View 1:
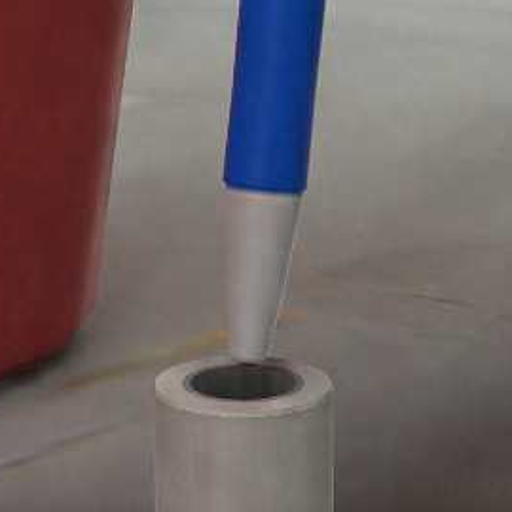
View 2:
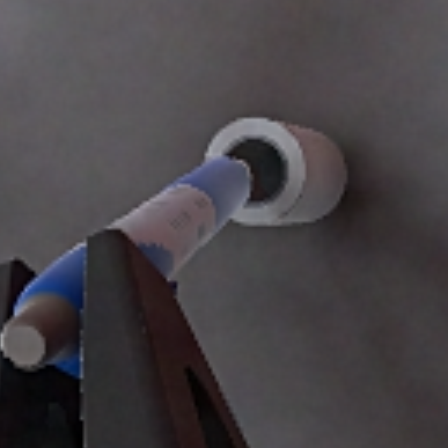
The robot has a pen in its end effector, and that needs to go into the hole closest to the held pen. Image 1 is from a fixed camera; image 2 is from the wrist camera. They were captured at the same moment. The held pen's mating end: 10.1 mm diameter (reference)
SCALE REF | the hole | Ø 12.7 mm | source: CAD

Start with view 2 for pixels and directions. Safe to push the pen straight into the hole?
Not yet. Tilt the pen's tail end 7 degrees up in the image and 10 degrees farther from the camera, pivoting on its leading end. Shift the pen 2 mm closer to the camera. Then guide it straight in.
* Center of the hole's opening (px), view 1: [242, 382]
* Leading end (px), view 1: [248, 361]
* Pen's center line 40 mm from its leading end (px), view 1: [280, 29]
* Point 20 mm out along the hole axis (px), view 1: [241, 222]
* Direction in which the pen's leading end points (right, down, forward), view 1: [-0.10, 1.00, 0.01]
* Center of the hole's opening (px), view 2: [253, 171]
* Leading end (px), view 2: [239, 171]
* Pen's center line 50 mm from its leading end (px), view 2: [196, 208]
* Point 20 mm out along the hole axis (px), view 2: [223, 167]
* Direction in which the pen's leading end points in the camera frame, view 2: [0.23, -0.01, 0.97]
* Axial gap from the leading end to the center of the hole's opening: 3 mm
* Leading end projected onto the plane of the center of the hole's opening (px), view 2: [243, 172]
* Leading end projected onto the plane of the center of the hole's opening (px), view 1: [248, 387]
